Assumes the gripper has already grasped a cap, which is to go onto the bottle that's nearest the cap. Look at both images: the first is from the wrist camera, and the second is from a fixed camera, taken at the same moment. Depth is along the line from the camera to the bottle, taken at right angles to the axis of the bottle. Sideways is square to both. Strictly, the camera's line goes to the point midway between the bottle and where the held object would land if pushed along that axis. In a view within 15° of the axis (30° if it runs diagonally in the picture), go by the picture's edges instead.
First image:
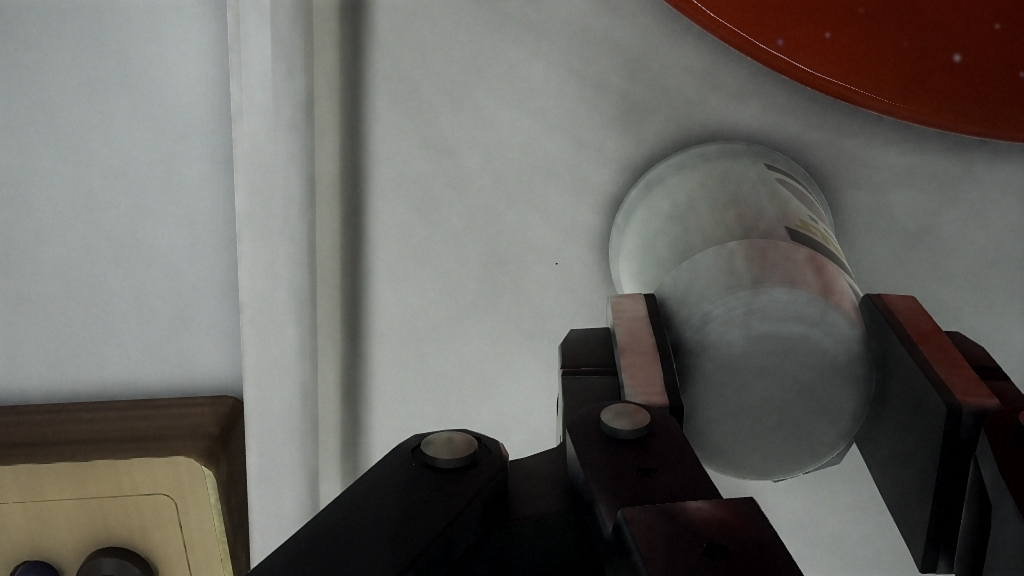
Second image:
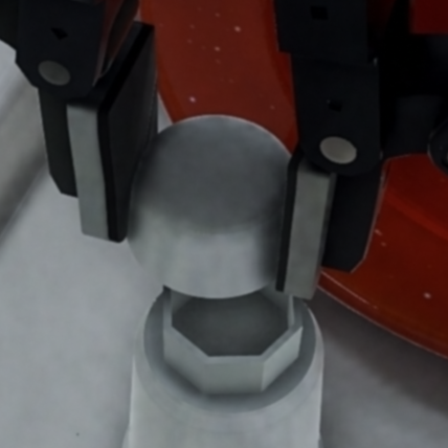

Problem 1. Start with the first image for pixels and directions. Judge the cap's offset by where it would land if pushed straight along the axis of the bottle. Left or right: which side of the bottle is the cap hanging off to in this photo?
left
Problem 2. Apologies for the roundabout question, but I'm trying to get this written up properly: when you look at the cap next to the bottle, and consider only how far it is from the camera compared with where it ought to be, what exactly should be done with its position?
Move it farther from the camera
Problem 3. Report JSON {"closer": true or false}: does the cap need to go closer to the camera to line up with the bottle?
{"closer": false}
